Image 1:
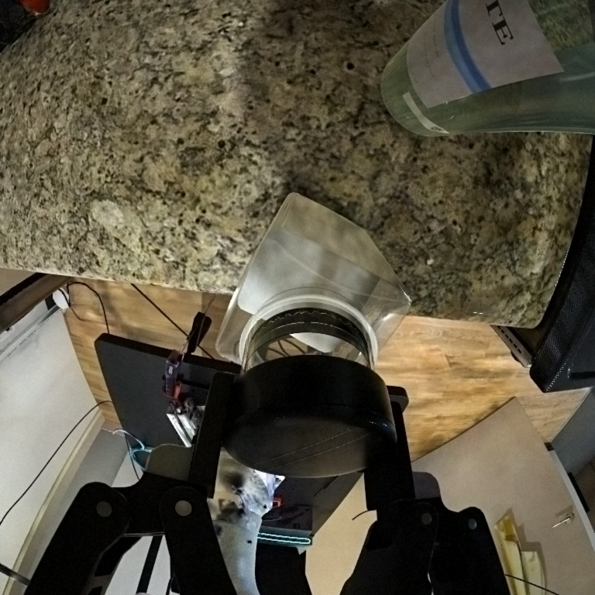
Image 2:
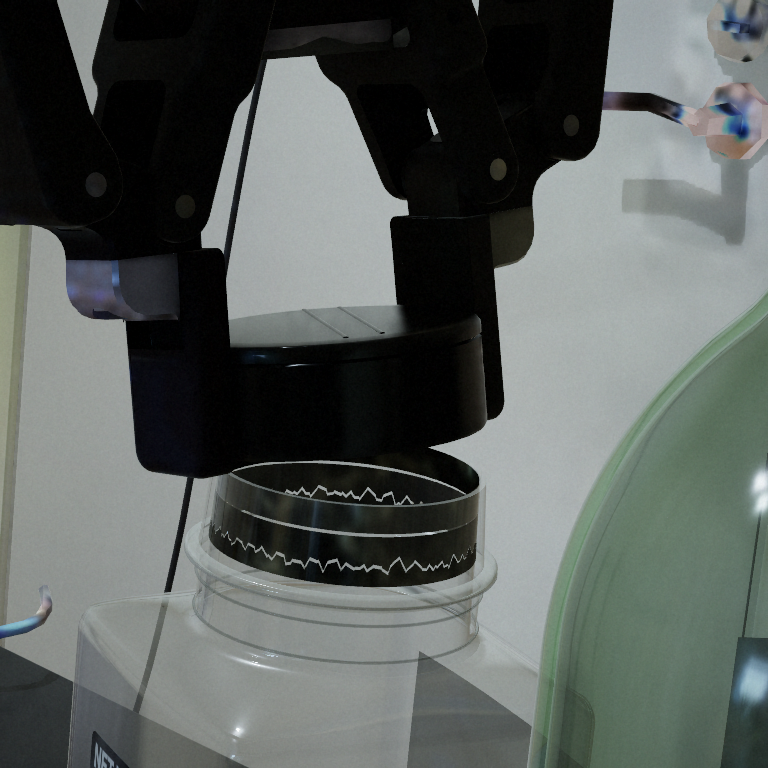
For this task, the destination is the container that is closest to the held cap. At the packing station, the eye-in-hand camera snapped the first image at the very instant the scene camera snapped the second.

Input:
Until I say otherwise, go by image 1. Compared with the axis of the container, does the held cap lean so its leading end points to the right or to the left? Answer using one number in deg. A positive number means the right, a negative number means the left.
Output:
-1
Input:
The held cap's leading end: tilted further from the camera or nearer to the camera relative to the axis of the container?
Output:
Nearer
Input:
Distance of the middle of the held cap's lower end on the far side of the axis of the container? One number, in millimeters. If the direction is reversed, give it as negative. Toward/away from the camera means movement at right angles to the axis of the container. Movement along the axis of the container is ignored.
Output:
4
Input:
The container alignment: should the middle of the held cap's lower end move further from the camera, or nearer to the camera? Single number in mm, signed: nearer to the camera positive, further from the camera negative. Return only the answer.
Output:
4
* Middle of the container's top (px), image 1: (307, 385)
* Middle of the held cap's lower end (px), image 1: (309, 404)
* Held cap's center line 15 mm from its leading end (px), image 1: (309, 442)
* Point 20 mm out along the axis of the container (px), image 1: (306, 430)
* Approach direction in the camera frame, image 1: [0.04, -0.46, 0.89]
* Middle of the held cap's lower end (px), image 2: (332, 433)
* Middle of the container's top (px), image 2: (350, 466)
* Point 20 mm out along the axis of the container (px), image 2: (360, 356)
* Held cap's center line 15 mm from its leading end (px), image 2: (326, 349)
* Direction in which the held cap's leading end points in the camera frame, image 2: [0.07, 0.99, 0.15]
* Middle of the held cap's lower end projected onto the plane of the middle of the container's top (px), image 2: (329, 462)
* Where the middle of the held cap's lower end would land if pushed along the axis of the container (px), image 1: (309, 393)
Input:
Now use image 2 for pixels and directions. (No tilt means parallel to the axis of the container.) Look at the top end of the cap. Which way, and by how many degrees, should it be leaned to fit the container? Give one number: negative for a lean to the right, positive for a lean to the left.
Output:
-10°
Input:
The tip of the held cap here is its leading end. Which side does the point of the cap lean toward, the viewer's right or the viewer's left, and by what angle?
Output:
The viewer's right, 10°
